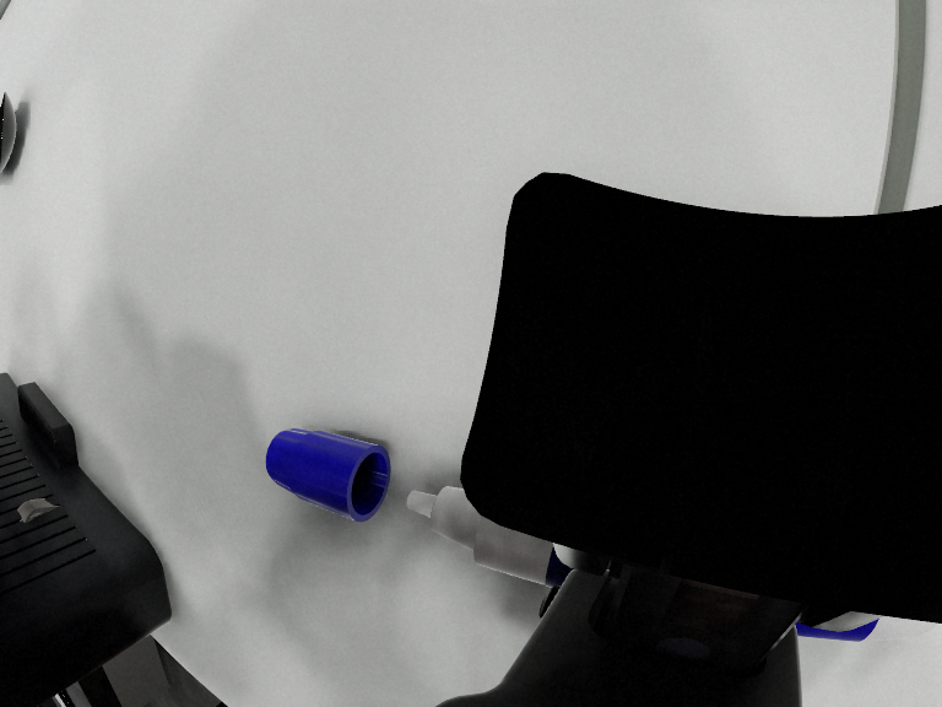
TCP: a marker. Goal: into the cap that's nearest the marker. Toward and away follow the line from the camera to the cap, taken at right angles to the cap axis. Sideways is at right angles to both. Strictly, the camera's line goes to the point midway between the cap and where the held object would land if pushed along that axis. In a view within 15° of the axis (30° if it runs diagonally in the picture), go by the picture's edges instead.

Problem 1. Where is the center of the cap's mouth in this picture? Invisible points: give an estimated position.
(370, 484)
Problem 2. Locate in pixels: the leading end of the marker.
(411, 499)
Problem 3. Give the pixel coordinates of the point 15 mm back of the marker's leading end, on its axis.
(475, 519)
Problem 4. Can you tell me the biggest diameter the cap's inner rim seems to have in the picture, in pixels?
64
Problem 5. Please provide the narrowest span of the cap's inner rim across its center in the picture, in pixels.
32
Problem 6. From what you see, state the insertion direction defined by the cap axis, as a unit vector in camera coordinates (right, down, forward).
[-0.92, -0.14, 0.36]
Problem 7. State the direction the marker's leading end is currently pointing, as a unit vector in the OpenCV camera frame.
[-0.91, -0.17, 0.37]
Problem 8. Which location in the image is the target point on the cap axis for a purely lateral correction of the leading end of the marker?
(415, 497)
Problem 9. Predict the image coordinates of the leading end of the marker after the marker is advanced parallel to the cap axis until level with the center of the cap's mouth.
(365, 485)
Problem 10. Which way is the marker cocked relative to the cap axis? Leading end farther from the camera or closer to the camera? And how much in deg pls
0°
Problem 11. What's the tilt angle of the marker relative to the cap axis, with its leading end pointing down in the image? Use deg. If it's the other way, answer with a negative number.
-2
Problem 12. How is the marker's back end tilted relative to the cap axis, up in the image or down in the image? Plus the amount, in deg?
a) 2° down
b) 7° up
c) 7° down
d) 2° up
a
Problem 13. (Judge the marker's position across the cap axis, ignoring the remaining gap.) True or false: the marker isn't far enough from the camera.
True
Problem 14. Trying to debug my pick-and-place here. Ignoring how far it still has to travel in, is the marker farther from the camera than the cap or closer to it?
Closer
